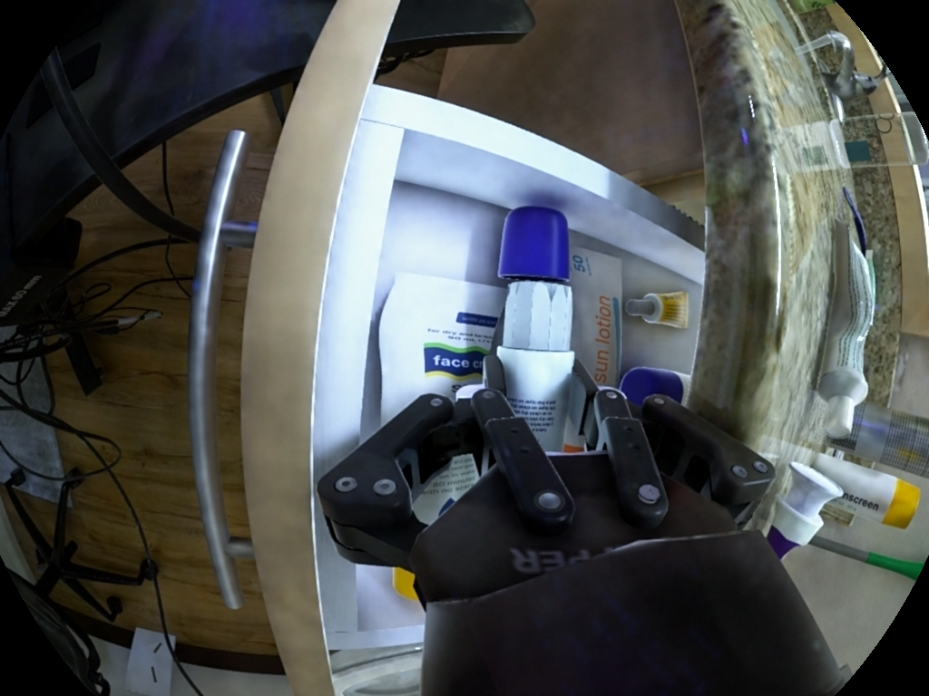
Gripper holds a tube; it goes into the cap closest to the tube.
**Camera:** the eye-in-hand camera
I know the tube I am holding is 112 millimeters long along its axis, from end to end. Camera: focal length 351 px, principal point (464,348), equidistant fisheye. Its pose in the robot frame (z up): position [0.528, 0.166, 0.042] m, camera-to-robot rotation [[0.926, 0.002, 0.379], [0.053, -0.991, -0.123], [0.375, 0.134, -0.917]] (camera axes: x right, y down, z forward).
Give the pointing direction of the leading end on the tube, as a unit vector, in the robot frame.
[0.03, 1.00, -0.05]
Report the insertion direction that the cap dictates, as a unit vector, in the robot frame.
[0.00, 1.00, 0.02]
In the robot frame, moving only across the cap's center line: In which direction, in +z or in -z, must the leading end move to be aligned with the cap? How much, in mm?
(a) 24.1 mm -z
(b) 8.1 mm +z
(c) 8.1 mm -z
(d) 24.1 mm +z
c
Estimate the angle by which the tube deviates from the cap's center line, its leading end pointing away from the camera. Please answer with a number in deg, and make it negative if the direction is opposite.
5
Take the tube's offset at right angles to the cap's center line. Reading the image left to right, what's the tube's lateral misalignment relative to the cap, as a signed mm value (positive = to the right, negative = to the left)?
+2.9 mm
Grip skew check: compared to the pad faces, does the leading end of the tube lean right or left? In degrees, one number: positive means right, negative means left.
2
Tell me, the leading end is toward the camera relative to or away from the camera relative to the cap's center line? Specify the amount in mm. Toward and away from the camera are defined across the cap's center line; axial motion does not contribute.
Can't tell exactly from this view: somewhere between 18.0 mm toward and 12.0 mm away. I'd look again from closer, or from another side.
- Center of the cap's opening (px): (533,278)
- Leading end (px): (539,286)
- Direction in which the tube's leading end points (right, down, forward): [0.06, -1.00, -0.06]
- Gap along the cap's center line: 4.2 mm
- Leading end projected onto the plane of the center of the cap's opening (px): (539,277)
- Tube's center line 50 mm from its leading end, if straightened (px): (530,388)
